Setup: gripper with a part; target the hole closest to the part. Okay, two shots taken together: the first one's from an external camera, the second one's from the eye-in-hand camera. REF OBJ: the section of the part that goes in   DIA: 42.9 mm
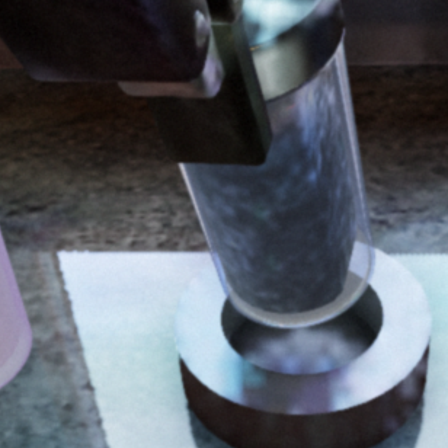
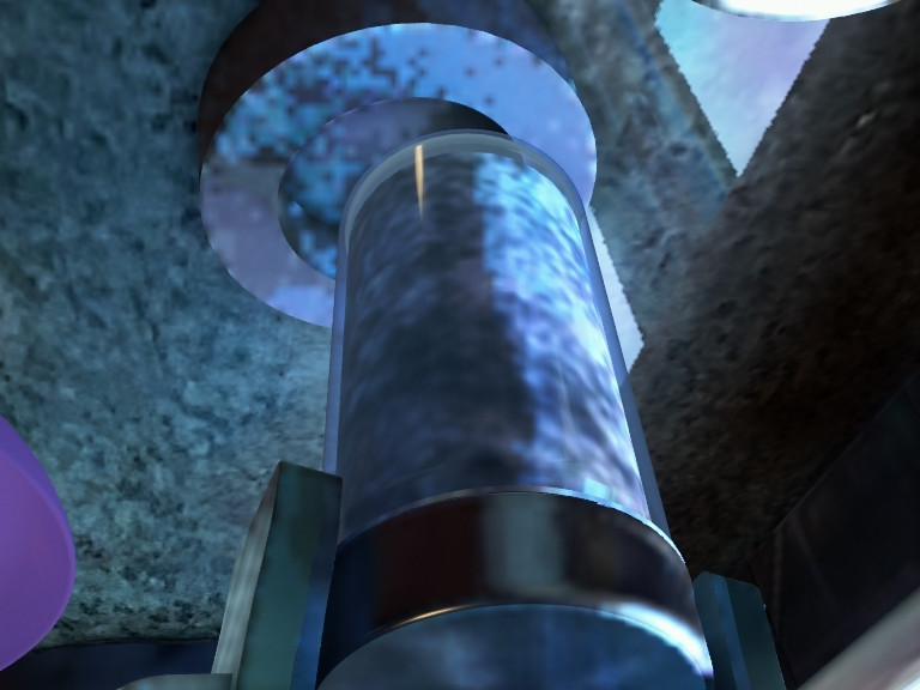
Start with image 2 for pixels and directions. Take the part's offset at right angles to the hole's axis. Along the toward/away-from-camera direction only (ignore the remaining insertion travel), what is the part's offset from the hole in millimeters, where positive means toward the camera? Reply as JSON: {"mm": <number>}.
{"mm": -2.7}
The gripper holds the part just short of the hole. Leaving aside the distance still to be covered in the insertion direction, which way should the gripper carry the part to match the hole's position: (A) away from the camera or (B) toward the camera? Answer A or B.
B
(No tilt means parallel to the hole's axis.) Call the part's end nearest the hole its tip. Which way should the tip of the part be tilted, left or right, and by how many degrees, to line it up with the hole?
Left, 6 degrees
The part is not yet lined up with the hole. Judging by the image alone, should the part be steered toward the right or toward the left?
Toward the left
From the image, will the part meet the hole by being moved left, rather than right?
Yes
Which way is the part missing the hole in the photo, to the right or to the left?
It's missing it to the right.
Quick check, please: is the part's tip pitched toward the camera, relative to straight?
No
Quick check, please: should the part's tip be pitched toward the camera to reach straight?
Yes
